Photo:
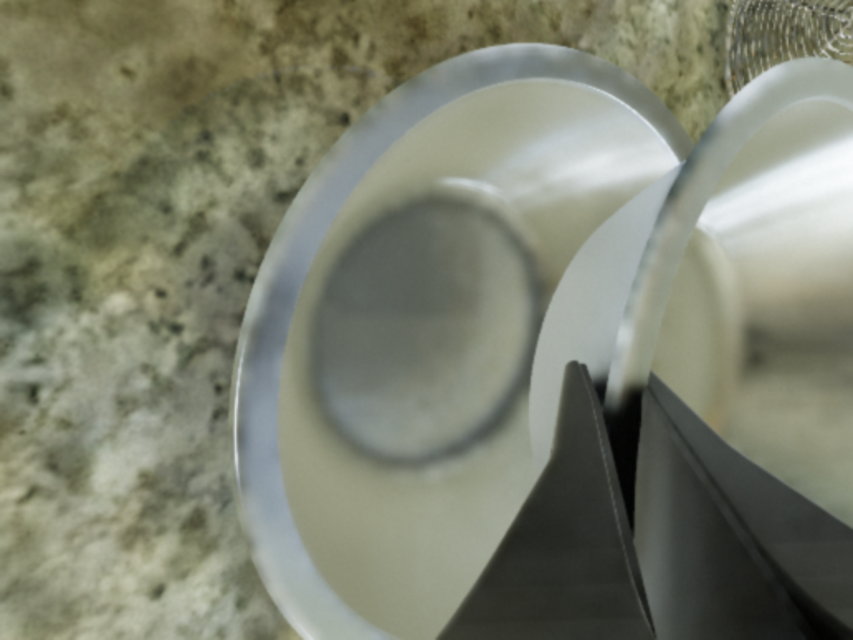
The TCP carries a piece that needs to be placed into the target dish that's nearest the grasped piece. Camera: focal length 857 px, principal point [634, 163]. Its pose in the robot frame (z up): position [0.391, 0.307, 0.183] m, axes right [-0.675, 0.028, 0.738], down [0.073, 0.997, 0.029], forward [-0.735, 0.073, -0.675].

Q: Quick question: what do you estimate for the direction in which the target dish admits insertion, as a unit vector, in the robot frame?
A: [0.00, 0.00, -1.00]

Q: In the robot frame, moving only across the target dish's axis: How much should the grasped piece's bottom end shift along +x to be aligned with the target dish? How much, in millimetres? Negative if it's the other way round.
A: 19.1

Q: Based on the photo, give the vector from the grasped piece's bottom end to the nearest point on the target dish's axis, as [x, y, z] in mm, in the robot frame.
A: [19.1, -5.4, 0.0]

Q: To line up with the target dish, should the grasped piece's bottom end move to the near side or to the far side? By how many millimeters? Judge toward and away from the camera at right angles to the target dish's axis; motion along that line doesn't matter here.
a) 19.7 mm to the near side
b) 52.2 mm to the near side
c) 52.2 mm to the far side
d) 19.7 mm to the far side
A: a

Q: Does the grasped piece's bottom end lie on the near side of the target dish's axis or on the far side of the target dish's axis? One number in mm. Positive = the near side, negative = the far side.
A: -19.7

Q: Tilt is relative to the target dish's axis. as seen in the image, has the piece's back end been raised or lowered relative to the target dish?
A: it's been raised.

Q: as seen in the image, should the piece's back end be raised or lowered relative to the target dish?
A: it should be lowered.

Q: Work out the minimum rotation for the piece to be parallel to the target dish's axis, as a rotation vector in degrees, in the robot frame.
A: [0, 5, 0]

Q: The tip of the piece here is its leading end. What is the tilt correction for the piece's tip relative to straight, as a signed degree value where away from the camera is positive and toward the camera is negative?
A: +4°
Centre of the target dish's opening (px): [551, 357]
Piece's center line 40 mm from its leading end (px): [790, 400]
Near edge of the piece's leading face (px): [533, 338]
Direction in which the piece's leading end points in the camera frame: [-0.79, -0.03, 0.61]
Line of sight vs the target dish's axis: 44 degrees
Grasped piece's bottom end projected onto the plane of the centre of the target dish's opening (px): [611, 360]
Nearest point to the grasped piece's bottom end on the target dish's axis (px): [578, 364]
